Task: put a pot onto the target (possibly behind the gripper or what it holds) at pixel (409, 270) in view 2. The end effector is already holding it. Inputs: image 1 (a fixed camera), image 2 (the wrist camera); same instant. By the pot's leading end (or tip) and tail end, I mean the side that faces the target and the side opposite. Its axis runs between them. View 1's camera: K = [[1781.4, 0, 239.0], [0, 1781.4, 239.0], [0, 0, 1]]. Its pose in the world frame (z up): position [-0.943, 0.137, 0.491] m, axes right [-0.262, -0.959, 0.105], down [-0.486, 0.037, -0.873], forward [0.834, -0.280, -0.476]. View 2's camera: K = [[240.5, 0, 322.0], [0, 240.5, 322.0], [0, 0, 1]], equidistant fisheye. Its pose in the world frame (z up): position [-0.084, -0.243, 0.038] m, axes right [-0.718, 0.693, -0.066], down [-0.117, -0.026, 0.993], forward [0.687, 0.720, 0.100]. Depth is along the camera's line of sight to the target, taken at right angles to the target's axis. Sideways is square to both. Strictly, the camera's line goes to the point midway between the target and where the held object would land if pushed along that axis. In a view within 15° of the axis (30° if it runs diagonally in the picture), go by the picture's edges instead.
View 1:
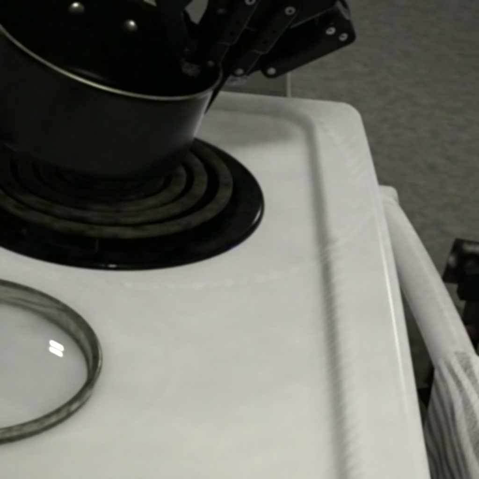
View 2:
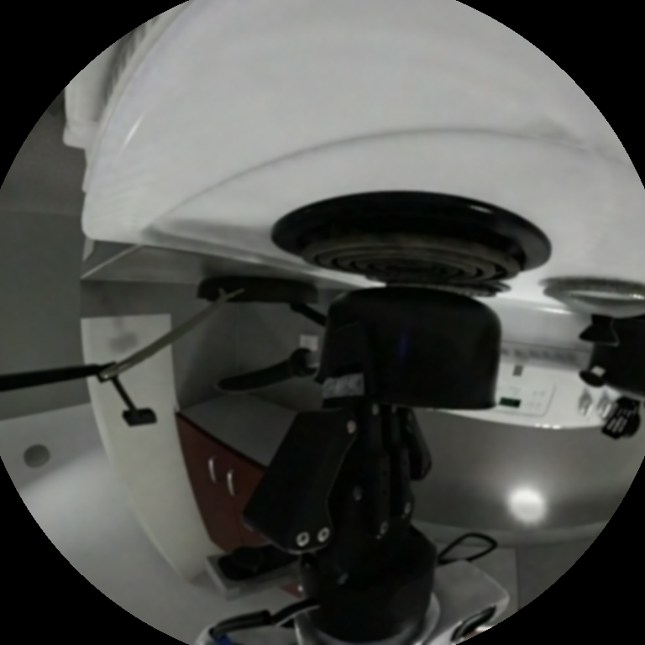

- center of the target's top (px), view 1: [99, 169]
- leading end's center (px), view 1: [73, 127]
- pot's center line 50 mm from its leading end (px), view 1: [99, 53]
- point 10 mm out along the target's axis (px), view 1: [101, 154]
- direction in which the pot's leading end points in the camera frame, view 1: [-0.34, 0.81, 0.47]
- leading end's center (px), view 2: [415, 310]
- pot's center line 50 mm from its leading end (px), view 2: [408, 374]
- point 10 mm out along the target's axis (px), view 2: [408, 284]
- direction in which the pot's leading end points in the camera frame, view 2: [0.16, -0.98, 0.13]
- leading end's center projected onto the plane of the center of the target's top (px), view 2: [418, 273]
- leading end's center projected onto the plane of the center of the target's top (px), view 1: [71, 170]

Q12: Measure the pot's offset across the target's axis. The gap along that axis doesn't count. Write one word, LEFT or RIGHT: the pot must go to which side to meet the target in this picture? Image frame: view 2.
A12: LEFT

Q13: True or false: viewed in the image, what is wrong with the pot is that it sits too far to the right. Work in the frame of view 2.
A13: True

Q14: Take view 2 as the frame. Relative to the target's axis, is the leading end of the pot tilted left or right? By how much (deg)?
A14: 0 deg

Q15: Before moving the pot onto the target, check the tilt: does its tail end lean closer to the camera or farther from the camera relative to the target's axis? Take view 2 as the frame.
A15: closer

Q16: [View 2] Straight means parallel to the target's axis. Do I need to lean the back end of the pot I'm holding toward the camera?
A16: No.

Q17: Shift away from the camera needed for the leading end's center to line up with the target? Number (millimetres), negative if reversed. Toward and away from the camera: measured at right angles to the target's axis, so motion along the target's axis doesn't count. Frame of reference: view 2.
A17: -16.2

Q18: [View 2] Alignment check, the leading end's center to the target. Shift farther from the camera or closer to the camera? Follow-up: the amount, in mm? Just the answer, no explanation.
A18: closer, 16.2 mm

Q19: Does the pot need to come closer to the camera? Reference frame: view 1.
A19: No.

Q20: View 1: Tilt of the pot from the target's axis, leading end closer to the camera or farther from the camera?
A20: farther

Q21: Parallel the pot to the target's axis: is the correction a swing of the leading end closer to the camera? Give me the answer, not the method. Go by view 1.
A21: yes
